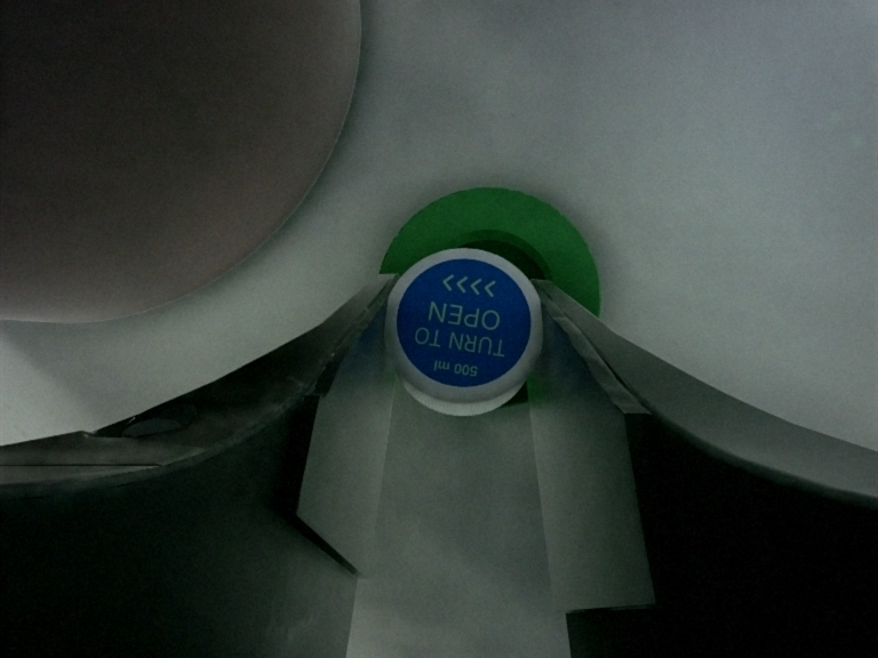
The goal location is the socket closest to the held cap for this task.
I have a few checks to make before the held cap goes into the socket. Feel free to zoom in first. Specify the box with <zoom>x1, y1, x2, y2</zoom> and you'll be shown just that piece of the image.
<zoom>270, 130, 700, 560</zoom>
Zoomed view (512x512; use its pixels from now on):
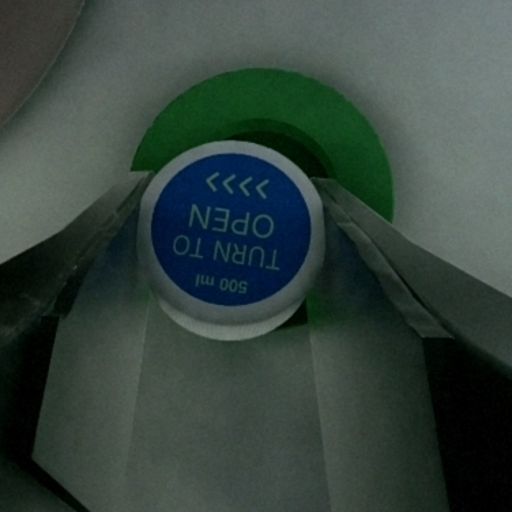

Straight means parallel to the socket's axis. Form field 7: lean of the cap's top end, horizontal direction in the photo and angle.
Right, 4°

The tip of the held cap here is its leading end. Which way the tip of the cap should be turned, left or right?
It should be turned to the right.

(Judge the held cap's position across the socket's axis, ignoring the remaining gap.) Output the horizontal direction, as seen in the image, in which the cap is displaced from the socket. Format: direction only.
left

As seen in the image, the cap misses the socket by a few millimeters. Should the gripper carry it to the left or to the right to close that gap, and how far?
To the right, 5 mm

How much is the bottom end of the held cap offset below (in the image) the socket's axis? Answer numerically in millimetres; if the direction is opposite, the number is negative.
12

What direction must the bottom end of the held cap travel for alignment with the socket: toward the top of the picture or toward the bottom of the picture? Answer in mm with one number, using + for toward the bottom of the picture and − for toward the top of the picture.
-12

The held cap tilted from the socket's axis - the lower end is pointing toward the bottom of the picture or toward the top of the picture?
Down

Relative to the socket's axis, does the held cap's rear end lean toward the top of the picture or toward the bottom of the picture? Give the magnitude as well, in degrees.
11 deg up
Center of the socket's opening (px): (258, 196)
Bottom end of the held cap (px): (229, 254)
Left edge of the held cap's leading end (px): (143, 253)
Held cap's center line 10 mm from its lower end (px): (230, 238)
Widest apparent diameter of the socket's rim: 161 px
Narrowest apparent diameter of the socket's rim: 158 px
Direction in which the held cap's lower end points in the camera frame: [0.03, 0.28, 0.96]
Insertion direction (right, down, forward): [0.09, 0.10, 0.99]
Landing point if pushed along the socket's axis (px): (232, 259)
